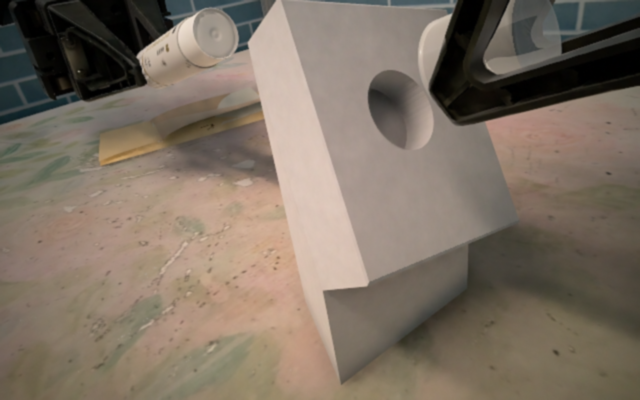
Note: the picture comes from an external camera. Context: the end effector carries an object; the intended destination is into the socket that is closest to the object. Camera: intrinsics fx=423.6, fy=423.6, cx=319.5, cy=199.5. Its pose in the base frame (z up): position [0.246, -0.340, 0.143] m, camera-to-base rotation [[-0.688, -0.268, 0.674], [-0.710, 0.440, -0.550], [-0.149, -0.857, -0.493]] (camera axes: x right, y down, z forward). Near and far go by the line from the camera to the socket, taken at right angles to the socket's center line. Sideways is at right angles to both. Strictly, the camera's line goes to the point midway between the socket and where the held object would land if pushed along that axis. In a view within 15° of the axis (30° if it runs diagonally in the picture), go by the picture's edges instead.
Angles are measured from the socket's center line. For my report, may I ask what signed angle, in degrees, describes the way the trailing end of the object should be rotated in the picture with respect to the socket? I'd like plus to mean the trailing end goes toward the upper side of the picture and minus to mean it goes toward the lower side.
+14°
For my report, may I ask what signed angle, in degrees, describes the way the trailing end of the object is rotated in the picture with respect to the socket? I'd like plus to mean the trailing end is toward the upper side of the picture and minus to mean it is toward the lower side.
-14°
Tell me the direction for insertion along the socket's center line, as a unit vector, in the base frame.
[0.85, 0.00, -0.53]
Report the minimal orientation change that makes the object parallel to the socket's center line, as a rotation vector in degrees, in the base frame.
[0, 14, 1]
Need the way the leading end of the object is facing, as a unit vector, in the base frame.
[0.95, -0.01, -0.32]
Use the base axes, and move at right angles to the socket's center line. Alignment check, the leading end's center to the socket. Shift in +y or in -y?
-y
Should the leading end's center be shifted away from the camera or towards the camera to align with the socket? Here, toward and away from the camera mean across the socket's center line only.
away
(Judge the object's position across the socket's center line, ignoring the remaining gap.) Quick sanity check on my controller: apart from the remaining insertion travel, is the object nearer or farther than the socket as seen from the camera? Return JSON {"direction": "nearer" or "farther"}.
{"direction": "nearer"}
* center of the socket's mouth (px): (402, 109)
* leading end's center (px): (447, 66)
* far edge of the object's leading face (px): (470, 52)
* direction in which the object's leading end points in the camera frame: [-0.60, 0.01, 0.80]
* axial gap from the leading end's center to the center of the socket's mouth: 24.3 mm
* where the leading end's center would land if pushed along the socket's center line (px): (391, 102)
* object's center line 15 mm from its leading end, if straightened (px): (492, 37)
